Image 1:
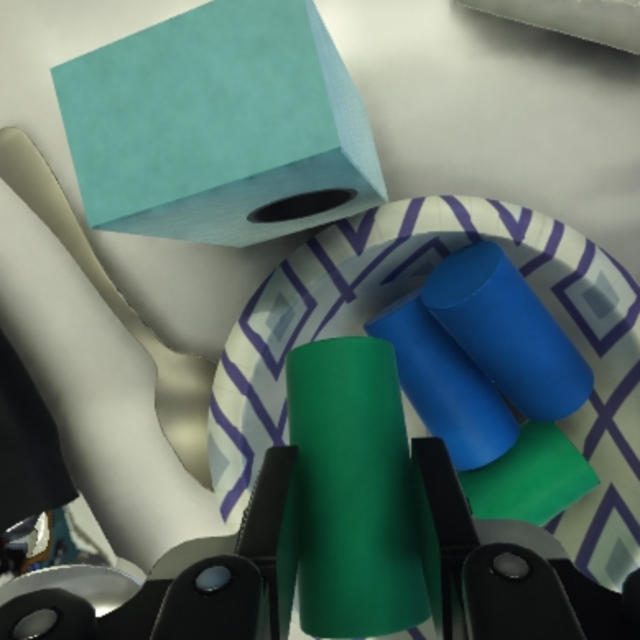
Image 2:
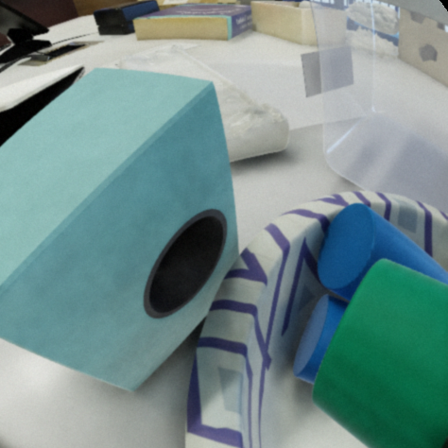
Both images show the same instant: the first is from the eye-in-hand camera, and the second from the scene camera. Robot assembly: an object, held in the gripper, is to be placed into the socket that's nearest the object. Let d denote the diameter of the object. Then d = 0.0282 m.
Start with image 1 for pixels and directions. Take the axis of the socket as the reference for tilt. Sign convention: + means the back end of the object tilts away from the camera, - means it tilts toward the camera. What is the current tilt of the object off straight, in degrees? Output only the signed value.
-21.8
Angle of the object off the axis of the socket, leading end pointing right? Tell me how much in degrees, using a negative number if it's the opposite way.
+7.9
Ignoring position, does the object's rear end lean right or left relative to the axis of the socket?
left
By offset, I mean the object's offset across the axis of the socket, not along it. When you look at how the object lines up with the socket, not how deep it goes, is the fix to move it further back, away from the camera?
Yes
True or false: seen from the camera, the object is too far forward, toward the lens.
True
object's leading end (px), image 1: (339, 352)
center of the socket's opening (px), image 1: (302, 206)
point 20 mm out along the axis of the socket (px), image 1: (319, 273)
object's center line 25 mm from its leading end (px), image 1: (350, 454)
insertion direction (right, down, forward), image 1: [-0.24, -0.97, 0.01]
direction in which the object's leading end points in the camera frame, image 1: [-0.11, -0.92, 0.38]
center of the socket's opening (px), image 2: (189, 267)
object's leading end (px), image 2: (356, 335)
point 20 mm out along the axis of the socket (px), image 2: (250, 311)
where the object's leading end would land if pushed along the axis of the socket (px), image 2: (189, 222)
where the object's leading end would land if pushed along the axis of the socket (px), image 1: (299, 194)
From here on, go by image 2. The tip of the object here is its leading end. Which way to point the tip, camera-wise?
Toward the camera.
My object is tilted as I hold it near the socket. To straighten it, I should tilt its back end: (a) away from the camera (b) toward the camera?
a
